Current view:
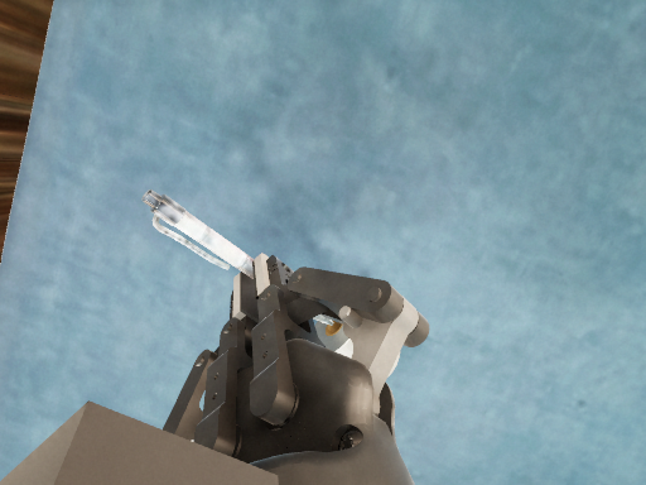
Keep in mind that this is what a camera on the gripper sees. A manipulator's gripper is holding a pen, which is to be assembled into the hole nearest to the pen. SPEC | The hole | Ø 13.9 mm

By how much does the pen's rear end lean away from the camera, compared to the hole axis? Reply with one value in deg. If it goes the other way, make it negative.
-12

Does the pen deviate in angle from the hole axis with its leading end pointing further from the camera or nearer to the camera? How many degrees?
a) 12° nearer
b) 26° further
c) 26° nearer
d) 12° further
d

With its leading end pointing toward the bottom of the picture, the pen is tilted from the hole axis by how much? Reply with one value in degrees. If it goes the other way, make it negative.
-4

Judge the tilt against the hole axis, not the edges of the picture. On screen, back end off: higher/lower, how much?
Lower, 4°
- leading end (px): (332, 323)
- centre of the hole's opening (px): (334, 325)
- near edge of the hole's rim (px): (339, 329)
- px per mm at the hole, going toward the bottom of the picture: 1.5
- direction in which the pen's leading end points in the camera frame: [0.62, 0.55, 0.56]
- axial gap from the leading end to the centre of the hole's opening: 2.4 mm
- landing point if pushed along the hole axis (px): (334, 325)
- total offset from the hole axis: 0.2 mm
